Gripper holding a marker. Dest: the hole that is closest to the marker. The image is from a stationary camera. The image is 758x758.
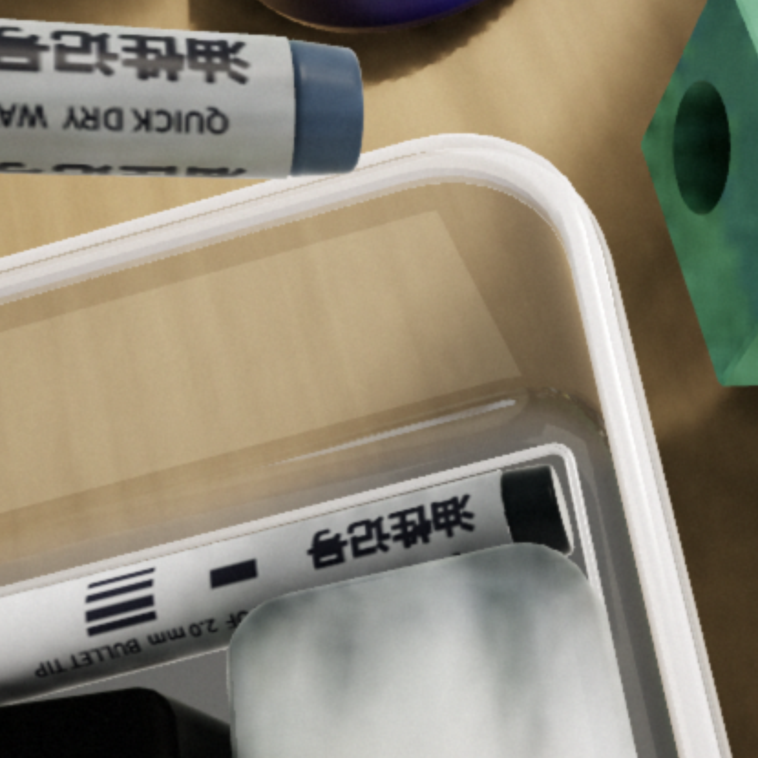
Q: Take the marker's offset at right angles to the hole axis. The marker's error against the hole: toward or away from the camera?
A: Away
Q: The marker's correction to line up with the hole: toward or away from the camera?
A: Toward
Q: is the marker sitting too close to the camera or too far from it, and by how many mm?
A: too far from the camera, 3 mm
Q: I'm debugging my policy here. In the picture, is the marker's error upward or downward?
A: Upward
